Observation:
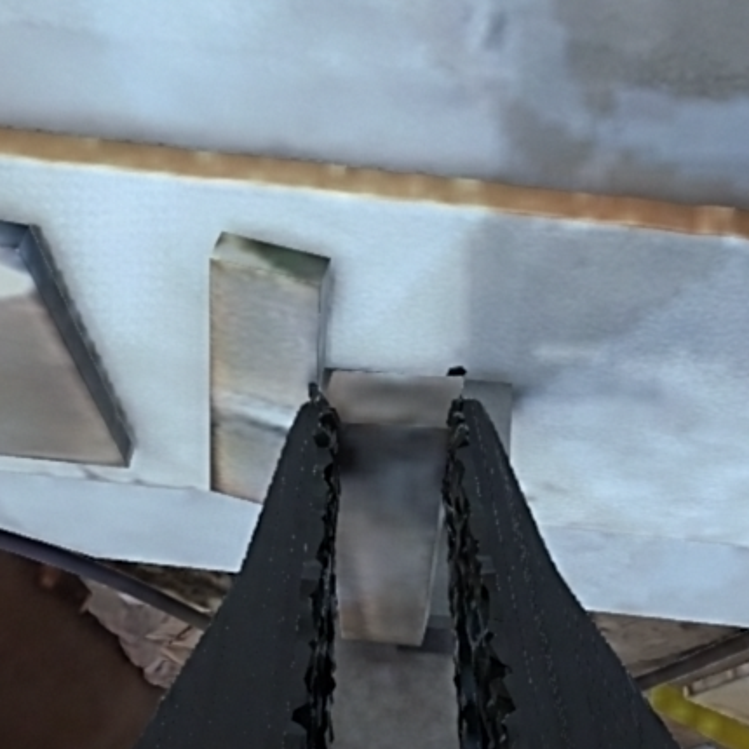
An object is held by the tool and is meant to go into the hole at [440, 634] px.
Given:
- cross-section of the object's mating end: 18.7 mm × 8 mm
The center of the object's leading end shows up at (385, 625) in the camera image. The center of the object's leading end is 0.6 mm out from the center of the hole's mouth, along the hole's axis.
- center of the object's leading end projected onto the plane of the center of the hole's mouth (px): (385, 626)

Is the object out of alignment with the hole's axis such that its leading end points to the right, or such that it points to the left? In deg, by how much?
1° right

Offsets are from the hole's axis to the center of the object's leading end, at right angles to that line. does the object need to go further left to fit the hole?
no

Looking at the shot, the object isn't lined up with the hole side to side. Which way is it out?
Left

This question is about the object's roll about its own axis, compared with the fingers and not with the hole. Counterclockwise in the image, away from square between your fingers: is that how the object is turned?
No

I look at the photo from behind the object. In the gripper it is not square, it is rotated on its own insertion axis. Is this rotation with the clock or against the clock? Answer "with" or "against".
with

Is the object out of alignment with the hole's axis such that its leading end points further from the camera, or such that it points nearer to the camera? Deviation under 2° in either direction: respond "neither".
neither

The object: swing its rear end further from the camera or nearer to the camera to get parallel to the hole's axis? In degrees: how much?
1° further
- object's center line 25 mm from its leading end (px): (386, 590)
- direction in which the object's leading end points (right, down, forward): [-0.06, 0.53, 0.85]

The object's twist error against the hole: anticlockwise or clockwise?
The twist error is clockwise.
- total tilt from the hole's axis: 1°
